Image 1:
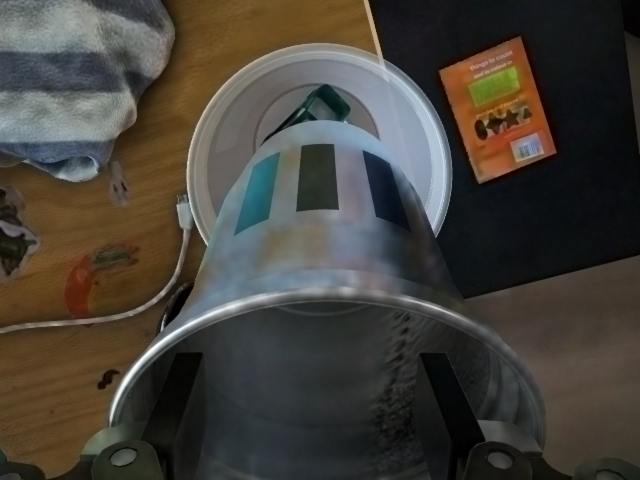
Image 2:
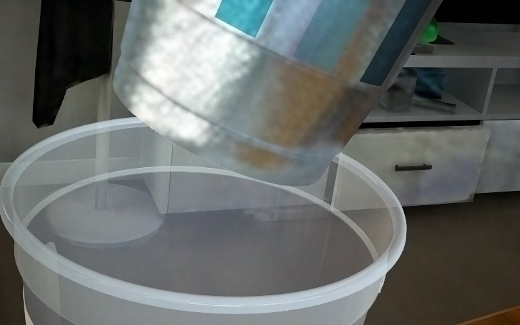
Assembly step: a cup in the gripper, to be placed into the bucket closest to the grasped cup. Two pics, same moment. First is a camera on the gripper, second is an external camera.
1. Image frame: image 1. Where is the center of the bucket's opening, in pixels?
[319, 183]
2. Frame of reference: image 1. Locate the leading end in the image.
[321, 193]
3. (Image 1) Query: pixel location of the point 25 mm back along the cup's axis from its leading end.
[322, 226]
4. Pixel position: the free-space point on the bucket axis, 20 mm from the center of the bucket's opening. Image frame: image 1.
[320, 191]
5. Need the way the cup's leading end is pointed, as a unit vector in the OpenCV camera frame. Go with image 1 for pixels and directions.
[-0.02, -0.55, 0.84]
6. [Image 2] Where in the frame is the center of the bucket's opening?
[208, 187]
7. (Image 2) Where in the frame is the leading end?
[218, 128]
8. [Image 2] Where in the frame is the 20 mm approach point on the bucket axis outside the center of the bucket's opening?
[214, 123]
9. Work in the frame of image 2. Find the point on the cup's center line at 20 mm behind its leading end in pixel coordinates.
[247, 64]
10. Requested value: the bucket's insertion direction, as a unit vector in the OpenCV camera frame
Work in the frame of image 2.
[-0.12, 0.91, 0.40]
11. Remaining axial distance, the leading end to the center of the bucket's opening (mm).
18 mm
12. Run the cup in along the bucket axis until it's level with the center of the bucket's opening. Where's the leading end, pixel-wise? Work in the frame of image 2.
[212, 186]
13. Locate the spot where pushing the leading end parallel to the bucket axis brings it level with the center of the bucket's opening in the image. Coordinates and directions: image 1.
[320, 186]
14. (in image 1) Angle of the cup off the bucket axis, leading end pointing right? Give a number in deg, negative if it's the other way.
-0.4
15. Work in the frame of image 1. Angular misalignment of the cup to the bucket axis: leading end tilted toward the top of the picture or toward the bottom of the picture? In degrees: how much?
18.4 deg up
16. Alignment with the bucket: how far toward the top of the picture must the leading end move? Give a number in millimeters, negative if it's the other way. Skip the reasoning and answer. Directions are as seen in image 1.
+1
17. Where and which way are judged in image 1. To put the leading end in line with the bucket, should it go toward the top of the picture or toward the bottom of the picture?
up
